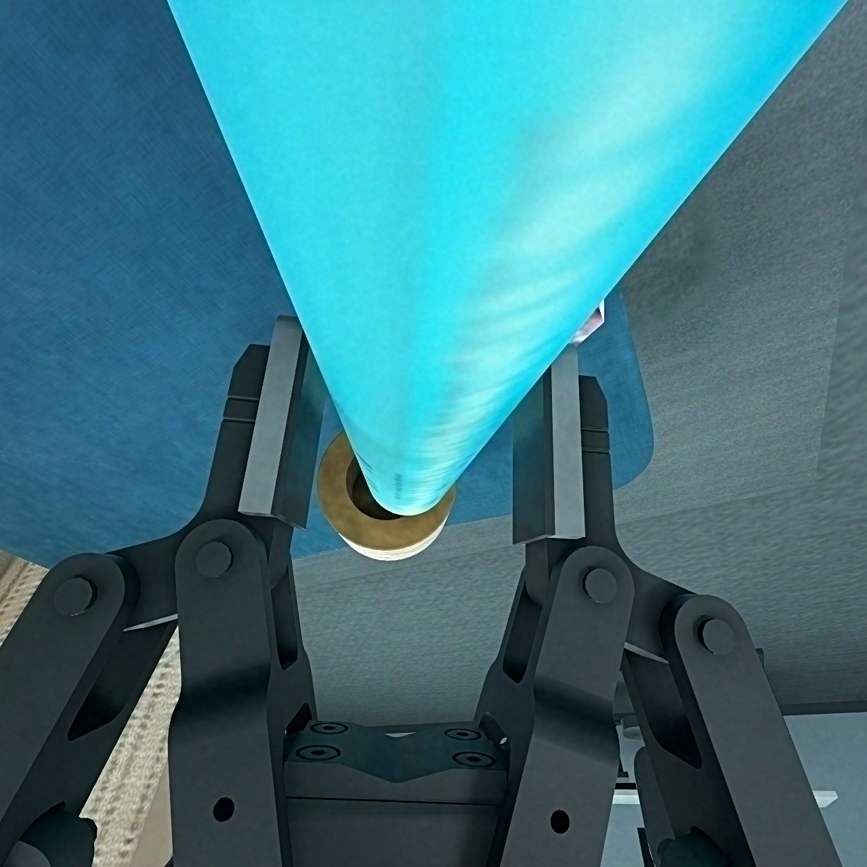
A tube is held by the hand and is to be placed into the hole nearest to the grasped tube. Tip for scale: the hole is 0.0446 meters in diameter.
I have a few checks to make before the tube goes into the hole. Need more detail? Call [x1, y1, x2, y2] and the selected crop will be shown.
[190, 280, 530, 620]
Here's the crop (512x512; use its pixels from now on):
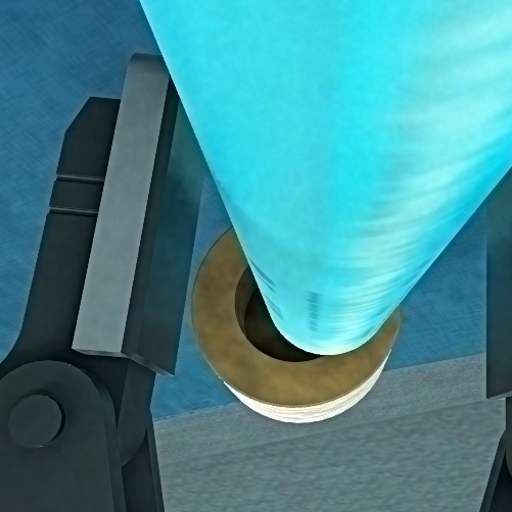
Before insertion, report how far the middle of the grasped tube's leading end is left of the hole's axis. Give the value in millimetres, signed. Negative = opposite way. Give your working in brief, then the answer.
Leading end at x=328, y=294, hole at x=297, y=299
Gap along the axis ≈ 11.3 mm
Pushed straight in, it lands at x=328, y=302
Its miss has a component of 30.6 px right
Scale that way ≈ 2.79 px/mm
Offset = 30.6 / 2.79 = 11.0 mm
So: -11.0
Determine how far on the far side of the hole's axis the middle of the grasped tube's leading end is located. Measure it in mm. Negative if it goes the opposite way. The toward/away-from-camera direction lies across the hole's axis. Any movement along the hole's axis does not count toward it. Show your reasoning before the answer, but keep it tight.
Leading end at x=328, y=294, hole at x=297, y=299
Gap along the axis ≈ 11.3 mm
Pushed straight in, it lands at x=328, y=302
Its miss has a component of 5.3 px towards the camera
Scale that way ≈ 2.7 px/mm
Offset = 5.3 / 2.7 = 2.0 mm
So: -2.0
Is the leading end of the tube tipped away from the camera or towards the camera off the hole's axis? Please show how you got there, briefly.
If it were straight, the tube would be seen about 16° from end-on
It's seen about 9° from end-on
Its rear end leans 16 - 9 = 7° towards the camera, so its leading end points away from the camera
So: away
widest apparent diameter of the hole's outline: 125 px
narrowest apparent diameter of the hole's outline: 119 px
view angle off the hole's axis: 15°
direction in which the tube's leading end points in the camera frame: [-0.08, 0.25, 0.97]
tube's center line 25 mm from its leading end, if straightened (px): x=328, y=272
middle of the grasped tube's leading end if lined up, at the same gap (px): x=296, y=291
